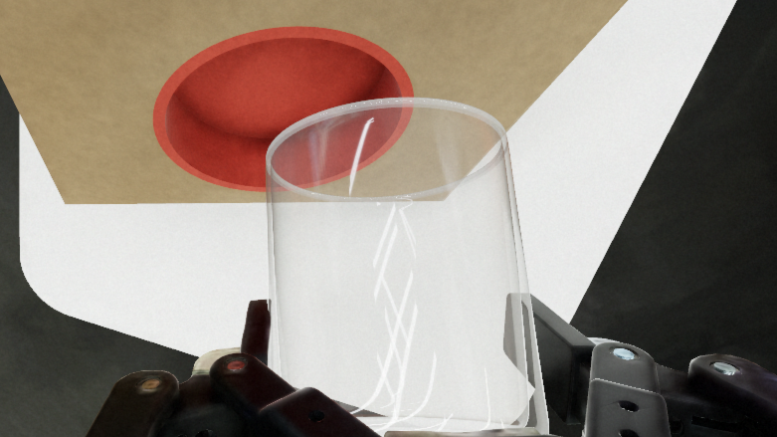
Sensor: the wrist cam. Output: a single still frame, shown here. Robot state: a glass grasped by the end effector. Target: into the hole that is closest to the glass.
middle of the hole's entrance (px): (285, 128)
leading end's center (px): (381, 158)
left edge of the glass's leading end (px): (268, 166)
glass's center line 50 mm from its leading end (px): (392, 302)
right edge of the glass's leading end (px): (503, 149)
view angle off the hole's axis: 53°
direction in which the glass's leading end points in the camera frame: [-0.01, -0.94, 0.33]
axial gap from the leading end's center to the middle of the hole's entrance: 14 mm
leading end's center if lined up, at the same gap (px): (289, 160)
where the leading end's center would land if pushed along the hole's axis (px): (374, 127)

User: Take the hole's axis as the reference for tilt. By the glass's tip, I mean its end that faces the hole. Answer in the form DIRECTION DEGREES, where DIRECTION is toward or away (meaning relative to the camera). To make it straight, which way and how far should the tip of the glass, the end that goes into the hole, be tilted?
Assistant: away 8

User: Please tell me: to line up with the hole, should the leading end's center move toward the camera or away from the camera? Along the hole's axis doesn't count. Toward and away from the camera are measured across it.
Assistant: toward

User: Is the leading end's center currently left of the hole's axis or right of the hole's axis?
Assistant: right

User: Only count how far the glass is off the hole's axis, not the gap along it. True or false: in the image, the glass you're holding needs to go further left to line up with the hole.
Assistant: True

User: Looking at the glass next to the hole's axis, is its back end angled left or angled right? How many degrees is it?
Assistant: left, 7°

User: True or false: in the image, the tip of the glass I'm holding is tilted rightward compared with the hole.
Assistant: True
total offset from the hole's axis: 33 mm
